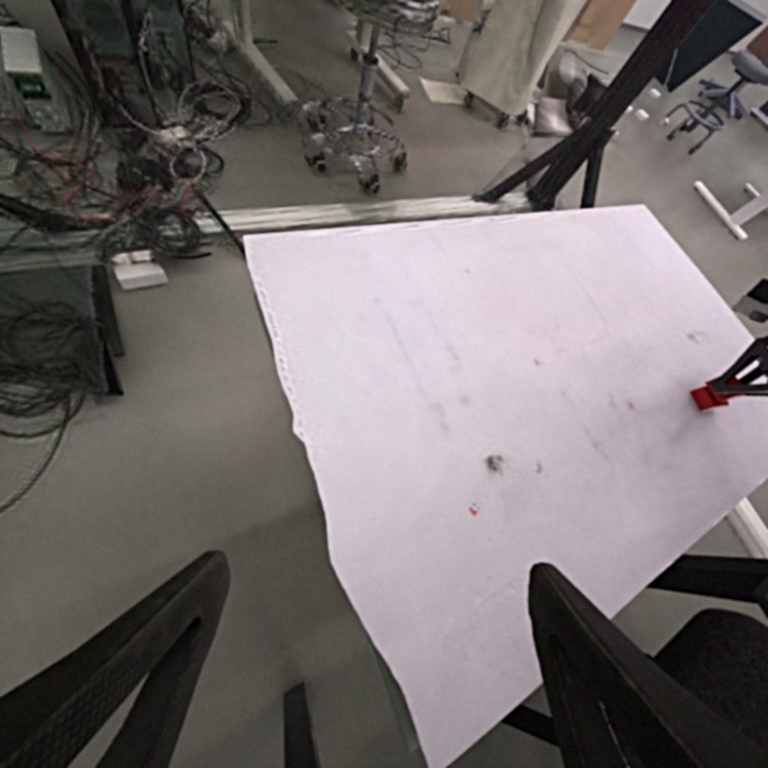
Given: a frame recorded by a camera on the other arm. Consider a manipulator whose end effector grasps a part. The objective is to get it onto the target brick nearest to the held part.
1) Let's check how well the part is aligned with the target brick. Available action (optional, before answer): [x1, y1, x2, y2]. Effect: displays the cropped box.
[668, 350, 768, 450]
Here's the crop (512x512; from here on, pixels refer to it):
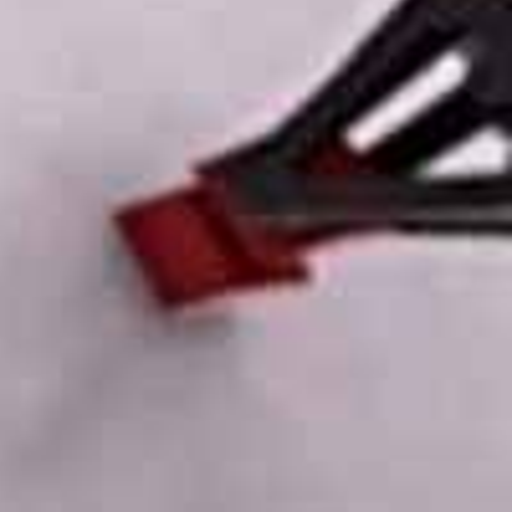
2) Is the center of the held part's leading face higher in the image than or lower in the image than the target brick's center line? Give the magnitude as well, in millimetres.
4.8 mm higher
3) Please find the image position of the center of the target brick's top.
(257, 231)
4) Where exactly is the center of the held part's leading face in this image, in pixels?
(256, 212)
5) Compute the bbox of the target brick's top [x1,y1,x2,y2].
[196, 181, 317, 284]
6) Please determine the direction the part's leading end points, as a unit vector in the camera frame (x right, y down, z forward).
[-0.27, 0.47, 0.84]
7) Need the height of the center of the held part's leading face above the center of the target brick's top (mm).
4.6
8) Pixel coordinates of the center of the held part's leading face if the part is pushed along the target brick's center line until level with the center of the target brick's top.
(237, 218)
